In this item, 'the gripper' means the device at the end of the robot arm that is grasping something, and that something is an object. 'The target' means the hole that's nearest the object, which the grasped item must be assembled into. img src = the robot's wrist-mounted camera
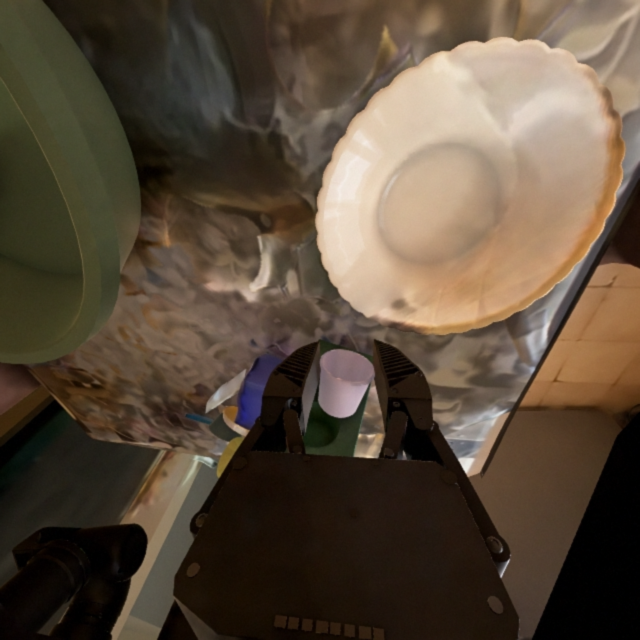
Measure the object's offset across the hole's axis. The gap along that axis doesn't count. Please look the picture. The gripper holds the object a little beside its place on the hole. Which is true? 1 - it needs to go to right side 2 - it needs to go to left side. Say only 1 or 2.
2
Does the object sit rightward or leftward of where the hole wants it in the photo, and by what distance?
Rightward, 13.3 mm
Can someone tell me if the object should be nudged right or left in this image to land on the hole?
It should be nudged left.
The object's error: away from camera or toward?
Away from the camera.
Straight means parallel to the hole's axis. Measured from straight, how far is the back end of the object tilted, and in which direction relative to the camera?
10.2°, away from the camera
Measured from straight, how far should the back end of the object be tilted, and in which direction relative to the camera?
10.2°, toward the camera
